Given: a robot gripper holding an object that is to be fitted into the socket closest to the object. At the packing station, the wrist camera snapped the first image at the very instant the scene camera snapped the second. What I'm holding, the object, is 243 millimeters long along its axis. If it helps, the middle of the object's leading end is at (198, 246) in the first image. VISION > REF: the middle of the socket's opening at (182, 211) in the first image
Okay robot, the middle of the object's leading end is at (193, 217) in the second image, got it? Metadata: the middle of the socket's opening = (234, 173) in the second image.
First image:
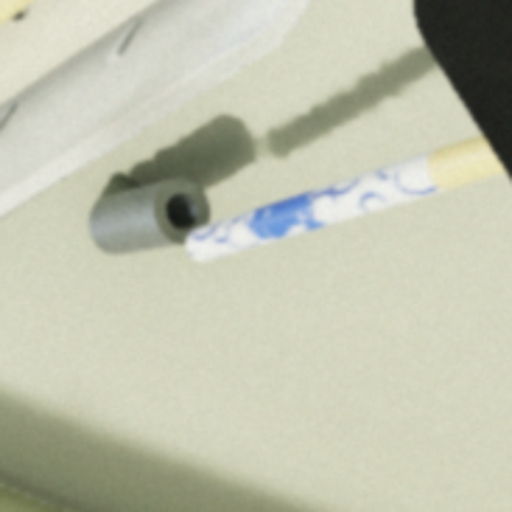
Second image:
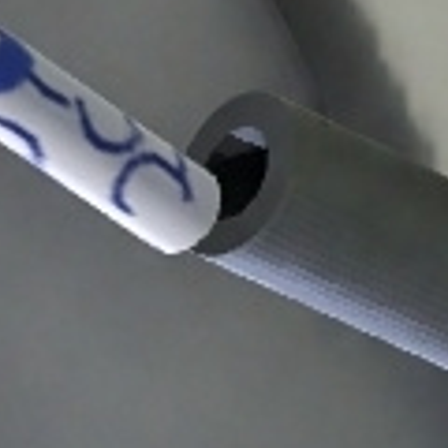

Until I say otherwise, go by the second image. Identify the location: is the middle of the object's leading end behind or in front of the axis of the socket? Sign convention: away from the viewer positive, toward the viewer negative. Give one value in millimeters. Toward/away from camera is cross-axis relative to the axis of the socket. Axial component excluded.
-7

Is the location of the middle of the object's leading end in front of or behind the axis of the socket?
In front

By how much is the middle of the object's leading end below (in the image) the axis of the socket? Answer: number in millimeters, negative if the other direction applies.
4

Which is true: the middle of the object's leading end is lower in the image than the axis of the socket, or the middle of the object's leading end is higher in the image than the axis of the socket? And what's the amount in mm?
4 mm lower
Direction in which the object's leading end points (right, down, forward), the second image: [0.68, 0.48, 0.55]

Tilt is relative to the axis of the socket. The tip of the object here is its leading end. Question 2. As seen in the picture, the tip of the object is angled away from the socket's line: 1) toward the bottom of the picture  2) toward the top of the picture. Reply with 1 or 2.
1

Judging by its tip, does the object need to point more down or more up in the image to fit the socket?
up
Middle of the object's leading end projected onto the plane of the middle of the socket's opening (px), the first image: (183, 248)
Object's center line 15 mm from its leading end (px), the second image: (61, 126)
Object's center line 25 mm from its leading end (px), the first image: (268, 224)
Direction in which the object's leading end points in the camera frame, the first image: [-0.74, 0.25, 0.62]
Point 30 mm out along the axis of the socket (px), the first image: (252, 196)
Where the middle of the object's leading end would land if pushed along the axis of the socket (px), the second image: (256, 246)
